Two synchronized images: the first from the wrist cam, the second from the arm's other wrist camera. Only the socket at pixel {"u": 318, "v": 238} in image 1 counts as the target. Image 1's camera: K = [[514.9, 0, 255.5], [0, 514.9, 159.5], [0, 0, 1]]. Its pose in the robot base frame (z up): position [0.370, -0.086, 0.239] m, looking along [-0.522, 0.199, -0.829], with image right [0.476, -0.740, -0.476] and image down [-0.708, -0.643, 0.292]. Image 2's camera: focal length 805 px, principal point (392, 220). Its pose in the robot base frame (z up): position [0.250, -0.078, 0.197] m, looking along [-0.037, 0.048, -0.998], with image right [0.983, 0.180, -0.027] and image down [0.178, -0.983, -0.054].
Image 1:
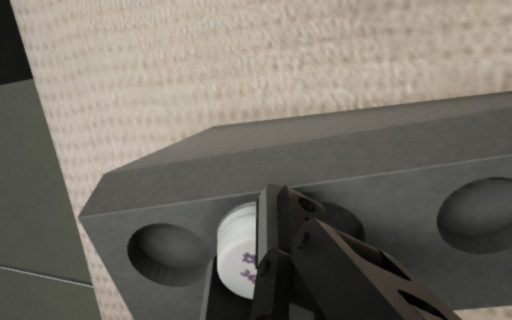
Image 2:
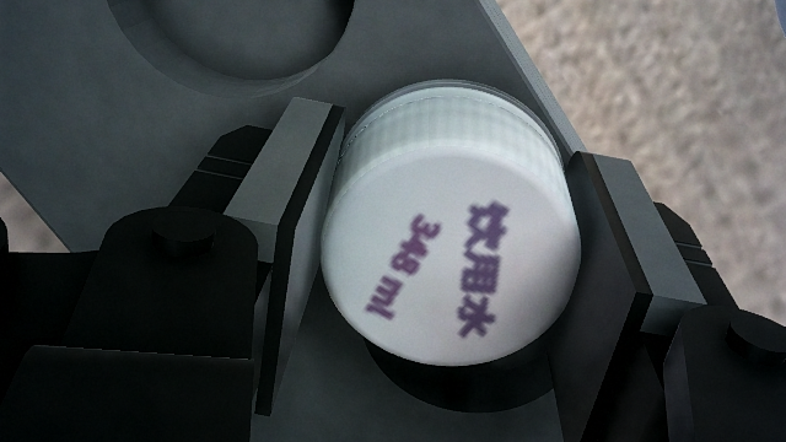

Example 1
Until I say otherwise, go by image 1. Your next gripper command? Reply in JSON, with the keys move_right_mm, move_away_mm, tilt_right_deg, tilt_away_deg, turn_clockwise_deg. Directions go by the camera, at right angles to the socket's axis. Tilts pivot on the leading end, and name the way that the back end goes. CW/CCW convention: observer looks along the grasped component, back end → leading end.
{"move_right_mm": 21.7, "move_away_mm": 3.0, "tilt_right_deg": -5, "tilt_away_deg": 0, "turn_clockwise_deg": 0}
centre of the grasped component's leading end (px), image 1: (259, 234)
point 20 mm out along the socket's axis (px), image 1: (318, 277)
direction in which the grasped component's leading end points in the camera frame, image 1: [0.01, -0.55, 0.84]
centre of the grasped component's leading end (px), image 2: (447, 190)
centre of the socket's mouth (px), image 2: (473, 317)
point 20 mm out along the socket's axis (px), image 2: (471, 395)
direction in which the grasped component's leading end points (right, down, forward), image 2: [0.07, -0.47, 0.88]
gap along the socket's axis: 3.9 mm
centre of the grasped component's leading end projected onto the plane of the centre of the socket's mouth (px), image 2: (448, 180)
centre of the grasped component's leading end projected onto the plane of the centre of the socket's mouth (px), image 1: (260, 227)
